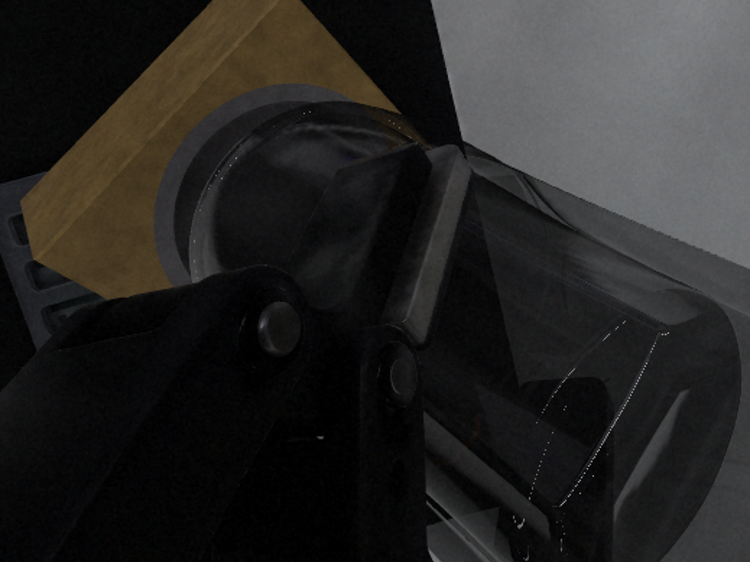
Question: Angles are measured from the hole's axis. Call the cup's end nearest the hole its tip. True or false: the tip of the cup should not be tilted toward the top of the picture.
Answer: False
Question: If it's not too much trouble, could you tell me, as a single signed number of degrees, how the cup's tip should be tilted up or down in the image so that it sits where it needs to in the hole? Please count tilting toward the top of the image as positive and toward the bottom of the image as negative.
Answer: +3°
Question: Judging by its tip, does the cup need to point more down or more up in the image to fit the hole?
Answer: up
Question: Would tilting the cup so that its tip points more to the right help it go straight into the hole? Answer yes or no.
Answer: no
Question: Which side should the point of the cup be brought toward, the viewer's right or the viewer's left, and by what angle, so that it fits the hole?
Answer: The viewer's left, 2°
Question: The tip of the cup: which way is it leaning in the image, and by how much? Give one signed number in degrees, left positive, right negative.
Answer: -2°
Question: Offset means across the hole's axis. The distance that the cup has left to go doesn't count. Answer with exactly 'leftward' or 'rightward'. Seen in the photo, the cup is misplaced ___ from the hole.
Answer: leftward
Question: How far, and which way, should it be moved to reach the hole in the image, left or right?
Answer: 7.9 mm right
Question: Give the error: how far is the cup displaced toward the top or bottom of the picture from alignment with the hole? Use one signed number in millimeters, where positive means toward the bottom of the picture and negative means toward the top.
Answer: -10.2 mm
